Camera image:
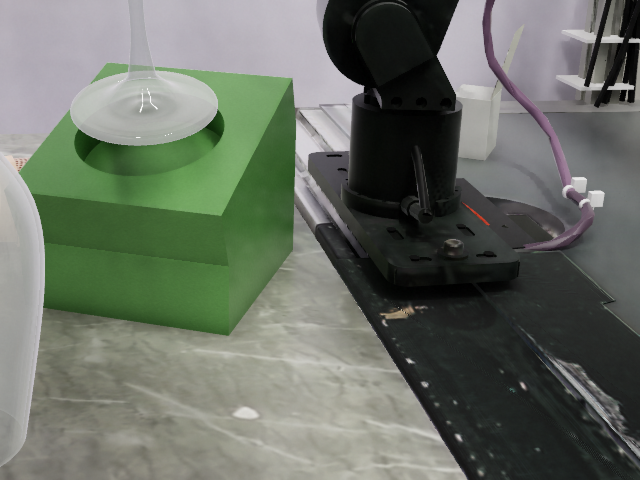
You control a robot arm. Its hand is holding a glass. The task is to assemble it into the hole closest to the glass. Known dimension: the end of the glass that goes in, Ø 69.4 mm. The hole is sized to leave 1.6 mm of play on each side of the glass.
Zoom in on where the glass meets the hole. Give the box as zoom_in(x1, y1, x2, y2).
zoom_in(0, 0, 240, 240)
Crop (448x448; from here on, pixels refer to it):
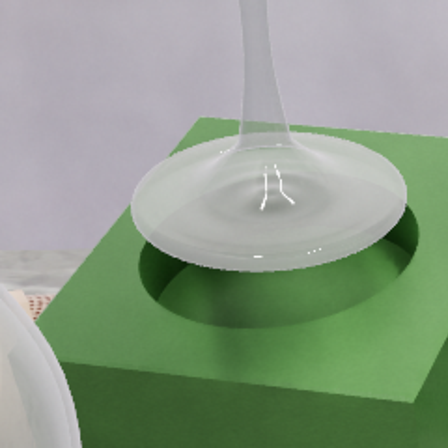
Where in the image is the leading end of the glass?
[271, 206]
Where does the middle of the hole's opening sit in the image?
[279, 245]
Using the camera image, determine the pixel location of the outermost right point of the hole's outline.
[417, 222]
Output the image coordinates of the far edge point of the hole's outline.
[266, 175]
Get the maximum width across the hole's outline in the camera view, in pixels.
282 px
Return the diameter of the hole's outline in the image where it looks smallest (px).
151 px
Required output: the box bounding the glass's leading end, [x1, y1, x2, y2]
[133, 146, 406, 274]
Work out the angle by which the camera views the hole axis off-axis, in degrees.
57.6°
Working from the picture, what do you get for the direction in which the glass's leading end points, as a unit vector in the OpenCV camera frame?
[-0.02, 0.81, 0.58]
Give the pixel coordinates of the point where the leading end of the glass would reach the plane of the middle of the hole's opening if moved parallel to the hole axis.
[278, 244]
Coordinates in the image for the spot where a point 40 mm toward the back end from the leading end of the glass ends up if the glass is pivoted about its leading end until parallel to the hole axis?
[244, 66]
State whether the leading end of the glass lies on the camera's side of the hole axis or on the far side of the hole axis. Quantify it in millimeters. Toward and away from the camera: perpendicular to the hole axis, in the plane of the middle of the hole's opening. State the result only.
far side, 1 mm
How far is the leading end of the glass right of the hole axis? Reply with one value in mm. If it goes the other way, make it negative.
0
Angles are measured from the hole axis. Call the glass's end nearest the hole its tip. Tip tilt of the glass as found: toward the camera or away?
As found, the tip is tilted 3.1° toward the camera.
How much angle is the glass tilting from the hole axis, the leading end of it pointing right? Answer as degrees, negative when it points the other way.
-5.0
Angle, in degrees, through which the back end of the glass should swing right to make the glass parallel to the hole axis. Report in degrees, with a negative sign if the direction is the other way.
-5.0
